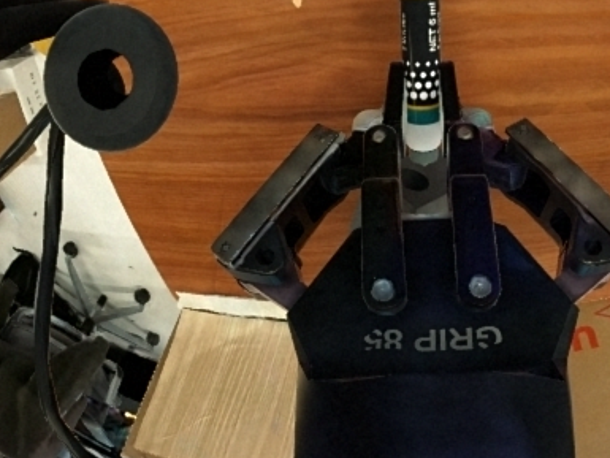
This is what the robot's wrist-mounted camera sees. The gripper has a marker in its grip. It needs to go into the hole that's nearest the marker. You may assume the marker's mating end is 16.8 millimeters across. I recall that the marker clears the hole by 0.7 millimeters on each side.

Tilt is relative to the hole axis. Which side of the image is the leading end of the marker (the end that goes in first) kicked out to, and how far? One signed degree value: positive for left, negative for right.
-20.5°
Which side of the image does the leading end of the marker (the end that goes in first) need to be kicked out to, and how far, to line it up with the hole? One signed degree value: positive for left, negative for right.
20.5°
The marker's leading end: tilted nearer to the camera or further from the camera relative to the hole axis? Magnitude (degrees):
nearer, 0.7 deg
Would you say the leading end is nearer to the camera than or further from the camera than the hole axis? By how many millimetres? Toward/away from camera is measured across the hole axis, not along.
nearer, 12 mm
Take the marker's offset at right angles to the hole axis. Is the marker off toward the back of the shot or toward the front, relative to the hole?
Toward the front
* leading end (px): [424, 165]
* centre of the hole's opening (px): [412, 179]
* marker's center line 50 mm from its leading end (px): [421, 61]
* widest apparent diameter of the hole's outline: 36 px
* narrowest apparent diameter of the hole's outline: 20 px
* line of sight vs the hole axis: 55.9 deg
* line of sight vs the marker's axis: 60.9 deg
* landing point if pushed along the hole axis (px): [412, 194]
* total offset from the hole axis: 12 mm
